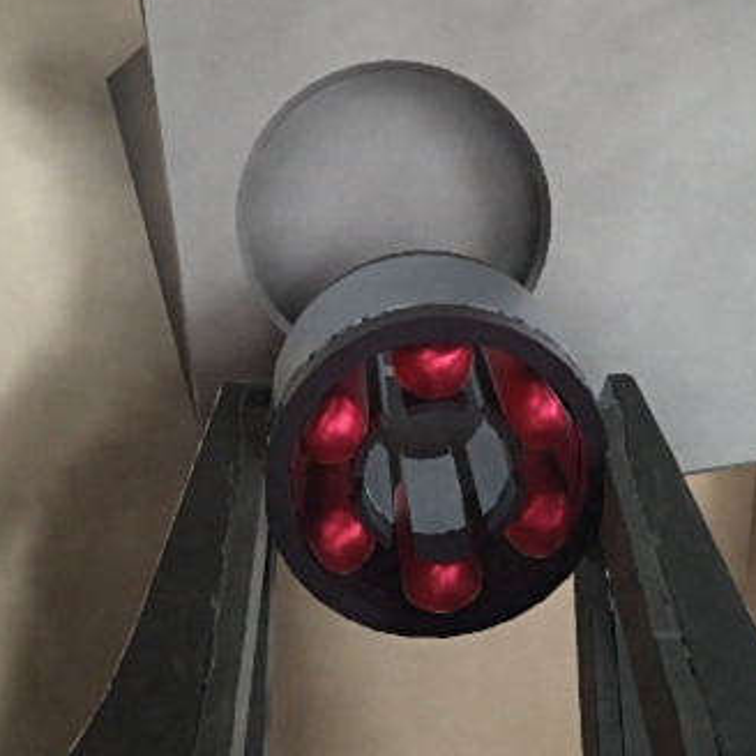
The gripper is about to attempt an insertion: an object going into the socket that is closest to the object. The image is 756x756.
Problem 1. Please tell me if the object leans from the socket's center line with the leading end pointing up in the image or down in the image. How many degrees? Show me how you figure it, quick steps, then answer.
Leading end at (422, 390)
20 mm back along its center line: (436, 464)
If it were straight, that would be at (427, 418)
The difference has a component of 47.5 px down in the image
At about 9.78 px/mm, that's 47.5 / 9.78 = 4.9 mm
Its back end leans asin(4.9 / 20) = 14° that way, so its leading end points up in the image
Final answer: Up, 14°
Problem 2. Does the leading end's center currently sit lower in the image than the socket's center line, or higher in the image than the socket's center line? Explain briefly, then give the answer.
Leading end at (422, 390), socket at (394, 217)
Gap along the axis ≈ 7.2 mm
Pushed straight in, it lands at (420, 381)
Its miss has a component of 164.0 px down in the image
Scale that way ≈ 7.93 px/mm
Offset = 164.0 / 7.93 = 20.7 mm
Final answer: Lower
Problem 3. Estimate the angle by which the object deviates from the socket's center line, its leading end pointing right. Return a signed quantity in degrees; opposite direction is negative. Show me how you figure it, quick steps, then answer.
Leading end at (422, 390)
20 mm back along its center line: (436, 464)
If it were straight, that would be at (427, 418)
The difference has a component of 8.7 px right
At about 9.74 px/mm, that's 8.7 / 9.74 = 0.9 mm
Its back end leans asin(0.9 / 20) = 3° that way, so its leading end points left
Final answer: -3
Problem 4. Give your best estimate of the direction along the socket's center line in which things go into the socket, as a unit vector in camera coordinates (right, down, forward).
[-0.06, 0.02, 1.00]
